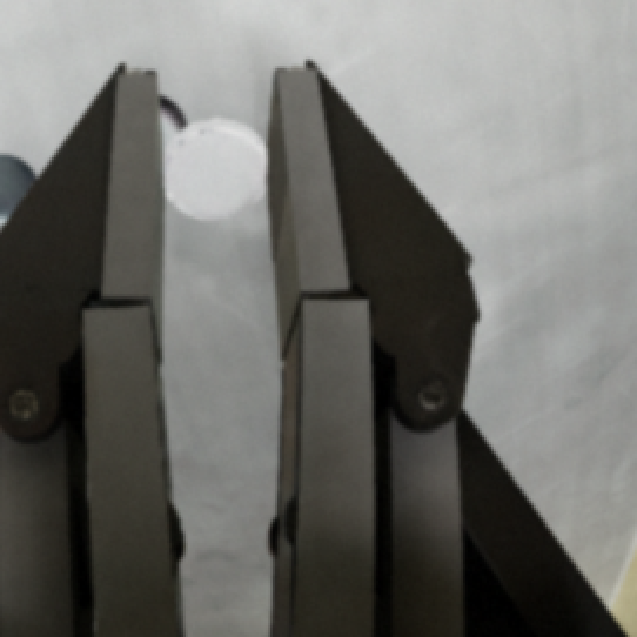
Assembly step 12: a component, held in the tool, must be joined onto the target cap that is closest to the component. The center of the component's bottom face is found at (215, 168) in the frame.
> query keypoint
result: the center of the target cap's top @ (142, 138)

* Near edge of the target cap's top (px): (140, 95)
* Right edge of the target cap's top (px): (189, 136)
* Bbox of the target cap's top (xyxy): [96, 96, 189, 178]
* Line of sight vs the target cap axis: 26°
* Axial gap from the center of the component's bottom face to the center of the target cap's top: 24.3 mm
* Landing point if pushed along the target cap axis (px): (207, 111)
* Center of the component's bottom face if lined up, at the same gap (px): (139, 198)

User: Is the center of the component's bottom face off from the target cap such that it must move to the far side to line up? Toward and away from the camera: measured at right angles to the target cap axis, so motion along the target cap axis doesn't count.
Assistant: Yes

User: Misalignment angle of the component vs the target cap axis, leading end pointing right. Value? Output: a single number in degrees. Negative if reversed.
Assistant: -1

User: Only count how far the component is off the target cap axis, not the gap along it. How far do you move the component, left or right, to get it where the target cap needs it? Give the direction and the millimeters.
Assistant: 13.5 mm left
